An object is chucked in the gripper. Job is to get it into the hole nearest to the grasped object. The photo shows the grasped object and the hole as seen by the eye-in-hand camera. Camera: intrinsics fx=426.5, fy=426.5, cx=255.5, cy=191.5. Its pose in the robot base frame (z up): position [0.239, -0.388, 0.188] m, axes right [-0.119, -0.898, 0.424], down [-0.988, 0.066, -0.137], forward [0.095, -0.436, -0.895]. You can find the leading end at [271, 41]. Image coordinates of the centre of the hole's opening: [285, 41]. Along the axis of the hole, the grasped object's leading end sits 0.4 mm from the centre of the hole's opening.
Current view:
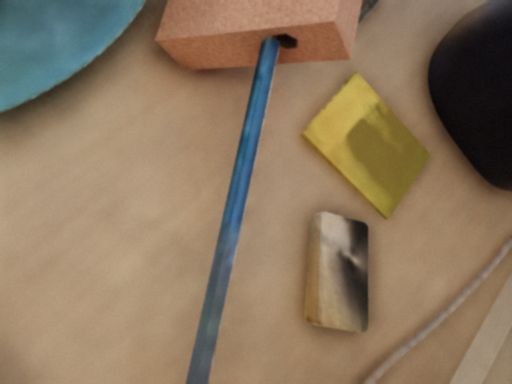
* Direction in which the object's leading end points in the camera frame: [0.20, -0.96, 0.20]
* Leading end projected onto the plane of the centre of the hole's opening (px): [272, 40]
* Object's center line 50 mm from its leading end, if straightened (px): [242, 162]

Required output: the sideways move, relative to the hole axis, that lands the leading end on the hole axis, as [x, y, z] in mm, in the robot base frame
[-1.5, -3.9, 3.6]

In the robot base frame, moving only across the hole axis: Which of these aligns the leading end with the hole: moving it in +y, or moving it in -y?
-y

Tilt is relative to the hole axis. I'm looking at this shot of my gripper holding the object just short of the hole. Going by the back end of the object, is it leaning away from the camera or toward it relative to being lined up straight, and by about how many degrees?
Away from the camera, 3°

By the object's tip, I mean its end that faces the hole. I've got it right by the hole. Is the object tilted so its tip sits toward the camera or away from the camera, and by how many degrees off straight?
Tip toward the camera, 3°

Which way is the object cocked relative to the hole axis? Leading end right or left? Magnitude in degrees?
Left, 1°

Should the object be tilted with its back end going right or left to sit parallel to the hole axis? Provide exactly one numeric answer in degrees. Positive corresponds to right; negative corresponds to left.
-1

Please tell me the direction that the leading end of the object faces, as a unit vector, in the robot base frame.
[0.94, -0.33, 0.03]

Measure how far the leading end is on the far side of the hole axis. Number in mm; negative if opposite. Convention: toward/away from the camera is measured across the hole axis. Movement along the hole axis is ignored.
1.9

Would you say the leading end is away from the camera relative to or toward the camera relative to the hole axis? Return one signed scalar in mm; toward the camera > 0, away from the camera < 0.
-1.9

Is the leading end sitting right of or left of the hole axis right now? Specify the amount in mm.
Left, 5.2 mm

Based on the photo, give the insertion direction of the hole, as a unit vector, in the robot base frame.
[0.93, -0.37, 0.00]
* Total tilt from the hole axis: 3°
